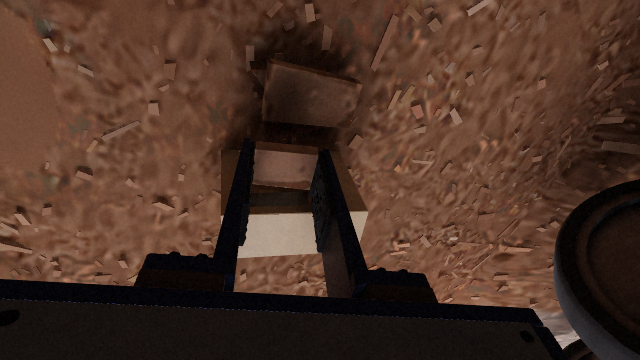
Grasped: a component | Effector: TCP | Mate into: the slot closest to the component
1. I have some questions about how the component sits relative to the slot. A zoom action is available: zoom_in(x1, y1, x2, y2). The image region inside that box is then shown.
zoom_in(210, 120, 350, 260)
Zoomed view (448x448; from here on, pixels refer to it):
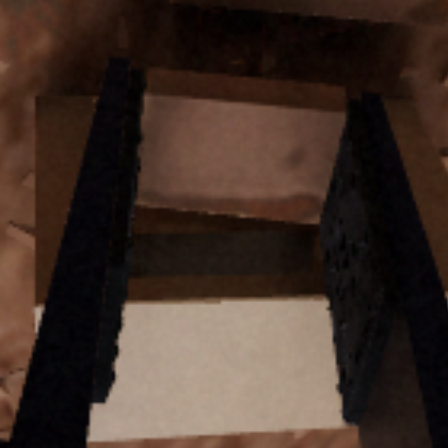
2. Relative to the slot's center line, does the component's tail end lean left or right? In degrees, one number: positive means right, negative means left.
0
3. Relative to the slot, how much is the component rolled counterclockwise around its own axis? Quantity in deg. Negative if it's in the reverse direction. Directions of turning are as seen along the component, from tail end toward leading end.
-9
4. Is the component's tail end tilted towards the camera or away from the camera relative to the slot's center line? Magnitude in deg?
towards, 2 deg
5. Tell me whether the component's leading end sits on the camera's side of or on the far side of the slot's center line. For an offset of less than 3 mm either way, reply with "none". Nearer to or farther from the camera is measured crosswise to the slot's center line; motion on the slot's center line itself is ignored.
none
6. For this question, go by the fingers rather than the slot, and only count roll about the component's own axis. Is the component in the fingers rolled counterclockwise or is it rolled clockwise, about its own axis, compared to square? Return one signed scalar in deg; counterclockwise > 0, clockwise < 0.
-2
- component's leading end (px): (226, 203)
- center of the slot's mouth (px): (219, 253)
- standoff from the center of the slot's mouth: 9.4 mm
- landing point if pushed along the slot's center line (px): (221, 245)
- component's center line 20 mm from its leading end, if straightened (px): (236, 105)
